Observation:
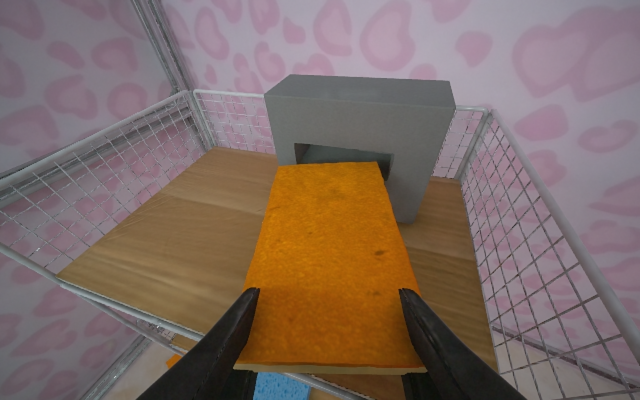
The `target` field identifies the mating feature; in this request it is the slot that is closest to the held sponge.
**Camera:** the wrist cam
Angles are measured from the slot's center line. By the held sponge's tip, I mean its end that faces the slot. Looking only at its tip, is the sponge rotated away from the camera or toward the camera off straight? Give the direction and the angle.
Away from the camera, 9°
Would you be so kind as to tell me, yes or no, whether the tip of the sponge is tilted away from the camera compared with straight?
Yes
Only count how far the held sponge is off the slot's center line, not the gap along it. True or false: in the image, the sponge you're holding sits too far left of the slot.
True
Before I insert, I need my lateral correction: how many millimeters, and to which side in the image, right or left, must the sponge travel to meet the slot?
6 mm, right
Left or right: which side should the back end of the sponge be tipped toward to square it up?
Left
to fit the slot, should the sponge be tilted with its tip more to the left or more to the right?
right
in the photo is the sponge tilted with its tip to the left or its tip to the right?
left
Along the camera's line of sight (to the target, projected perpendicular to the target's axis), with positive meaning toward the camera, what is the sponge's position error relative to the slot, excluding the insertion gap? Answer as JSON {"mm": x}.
{"mm": -5}
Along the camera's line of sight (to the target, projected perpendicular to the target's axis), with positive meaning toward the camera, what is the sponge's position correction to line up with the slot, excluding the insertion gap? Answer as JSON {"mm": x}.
{"mm": 5}
